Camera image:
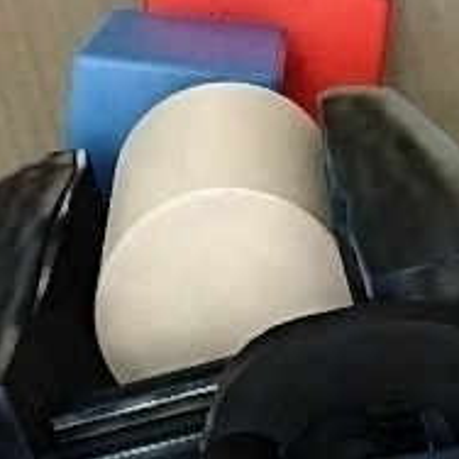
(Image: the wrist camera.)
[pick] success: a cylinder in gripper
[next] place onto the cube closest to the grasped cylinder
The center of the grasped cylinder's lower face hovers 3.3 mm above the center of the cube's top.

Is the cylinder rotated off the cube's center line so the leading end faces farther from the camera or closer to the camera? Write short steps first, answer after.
If it were straight, the cylinder would be seen about 22° from end-on
It's seen about 28° from end-on
Its tail end leans 28 - 22 = 6° farther from the camera, so its leading end points closer to the camera
Answer: closer
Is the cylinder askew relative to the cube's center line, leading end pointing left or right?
left
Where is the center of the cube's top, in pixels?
(164, 173)
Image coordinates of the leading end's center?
(224, 185)
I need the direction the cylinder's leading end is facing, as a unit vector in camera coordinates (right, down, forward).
[-0.06, -0.31, 0.95]
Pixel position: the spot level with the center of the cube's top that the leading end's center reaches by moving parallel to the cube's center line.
(226, 176)
